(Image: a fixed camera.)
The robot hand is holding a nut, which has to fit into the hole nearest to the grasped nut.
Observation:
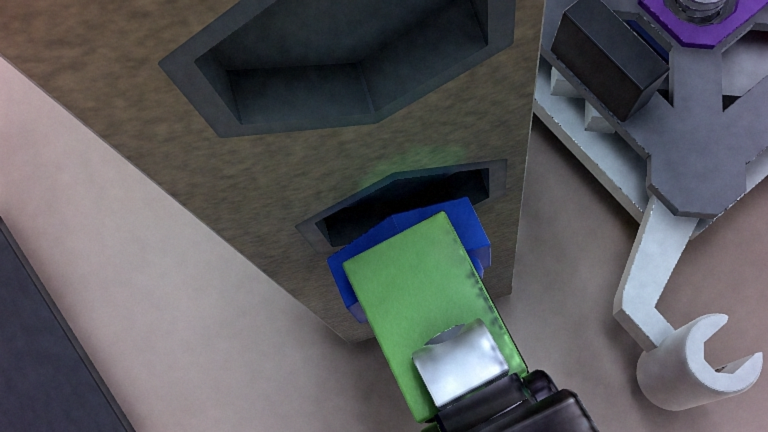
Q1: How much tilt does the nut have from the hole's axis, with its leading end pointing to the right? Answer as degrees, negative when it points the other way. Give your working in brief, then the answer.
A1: Leading end at [401, 239]
10 mm back along its center line: [418, 277]
If it were straight, that would be at [413, 279]
The difference has a component of 5.2 px to the right
At about 4.42 px/mm, that's 5.2 / 4.42 = 1.2 mm
Its back end leans asin(1.2 / 10) = 7° that way, so its leading end points to the left
So: -7

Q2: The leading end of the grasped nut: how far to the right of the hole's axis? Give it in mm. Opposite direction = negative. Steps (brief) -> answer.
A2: Leading end at [401, 239], hole at [406, 209]
Gap along the axis ≈ 4.8 mm
Pushed straight in, it lands at [395, 220]
Its miss has a component of 13.4 px to the left
Scale that way ≈ 4.38 px/mm
Offset = 13.4 / 4.38 = 3.1 mm
So: -3.1

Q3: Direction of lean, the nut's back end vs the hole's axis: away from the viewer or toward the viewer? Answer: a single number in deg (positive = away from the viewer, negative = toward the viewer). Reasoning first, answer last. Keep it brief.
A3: If it were straight, the nut would be seen about 75° from end-on
It's seen about 74° from end-on
Its back end leans 75 - 74 = 1° toward the viewer, so its leading end points away from the viewer
So: -1

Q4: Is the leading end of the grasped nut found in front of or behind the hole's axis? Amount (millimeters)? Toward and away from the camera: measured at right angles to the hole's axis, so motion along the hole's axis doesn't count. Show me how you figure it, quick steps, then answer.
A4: Leading end at [401, 239], hole at [406, 209]
Gap along the axis ≈ 4.8 mm
Pushed straight in, it lands at [395, 220]
Its miss has a component of 6.6 px away from the viewer
Scale that way ≈ 1.25 px/mm
Offset = 6.6 / 1.25 = 5.3 mm
So: 5.3 mm behind

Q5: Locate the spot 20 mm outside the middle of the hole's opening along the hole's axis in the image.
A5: [432, 293]

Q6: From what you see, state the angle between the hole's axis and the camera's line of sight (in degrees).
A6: 73

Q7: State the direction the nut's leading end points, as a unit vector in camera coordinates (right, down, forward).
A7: [-0.39, -0.87, 0.31]

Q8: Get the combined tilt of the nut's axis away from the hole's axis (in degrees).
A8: 7
